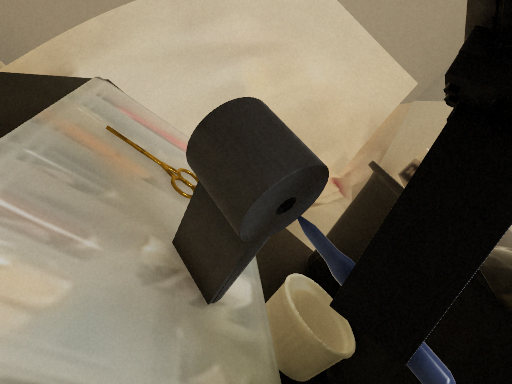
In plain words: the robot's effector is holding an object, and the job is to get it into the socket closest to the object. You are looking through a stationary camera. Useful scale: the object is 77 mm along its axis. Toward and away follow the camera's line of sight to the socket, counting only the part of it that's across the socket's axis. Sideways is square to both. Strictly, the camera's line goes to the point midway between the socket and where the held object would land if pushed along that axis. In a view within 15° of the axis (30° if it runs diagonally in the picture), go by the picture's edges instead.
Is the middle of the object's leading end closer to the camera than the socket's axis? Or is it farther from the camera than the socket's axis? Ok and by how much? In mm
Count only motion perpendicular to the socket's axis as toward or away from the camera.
Closer, 1 mm
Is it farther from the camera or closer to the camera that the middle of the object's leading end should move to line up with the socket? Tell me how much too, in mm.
Farther, 1 mm
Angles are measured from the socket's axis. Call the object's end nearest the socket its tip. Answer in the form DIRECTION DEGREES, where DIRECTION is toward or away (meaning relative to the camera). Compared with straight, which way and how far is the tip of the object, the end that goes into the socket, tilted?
toward 2
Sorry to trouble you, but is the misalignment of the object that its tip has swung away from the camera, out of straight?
No
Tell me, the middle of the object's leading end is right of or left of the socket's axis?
Right
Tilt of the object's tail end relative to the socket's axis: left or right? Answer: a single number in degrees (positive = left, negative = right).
0
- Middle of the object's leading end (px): (298,217)
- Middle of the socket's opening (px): (286,206)
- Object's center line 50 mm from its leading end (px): (385,317)
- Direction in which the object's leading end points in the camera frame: [-0.58, -0.71, 0.41]
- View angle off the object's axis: 74°
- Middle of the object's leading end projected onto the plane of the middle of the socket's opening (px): (287,203)
